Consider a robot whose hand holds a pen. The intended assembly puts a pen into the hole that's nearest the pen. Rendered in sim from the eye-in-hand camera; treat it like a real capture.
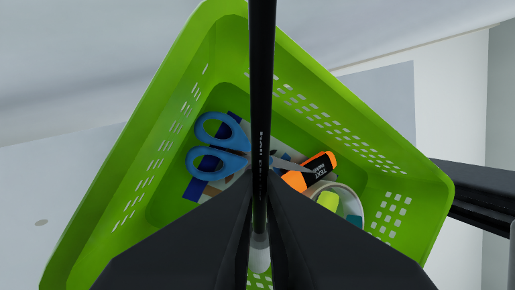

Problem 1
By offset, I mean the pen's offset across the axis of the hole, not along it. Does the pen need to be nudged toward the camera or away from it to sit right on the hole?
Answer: Toward it

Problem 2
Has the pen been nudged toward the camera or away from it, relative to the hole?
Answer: Away from it

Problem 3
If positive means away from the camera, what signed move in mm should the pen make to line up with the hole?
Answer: -2.0 mm

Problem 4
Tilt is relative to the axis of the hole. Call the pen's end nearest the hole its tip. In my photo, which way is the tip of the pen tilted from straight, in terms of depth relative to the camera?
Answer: Toward the camera

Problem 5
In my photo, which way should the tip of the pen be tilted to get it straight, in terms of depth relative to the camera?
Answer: Away from the camera

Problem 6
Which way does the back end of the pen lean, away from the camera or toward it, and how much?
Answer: Away from the camera, 4 degrees.
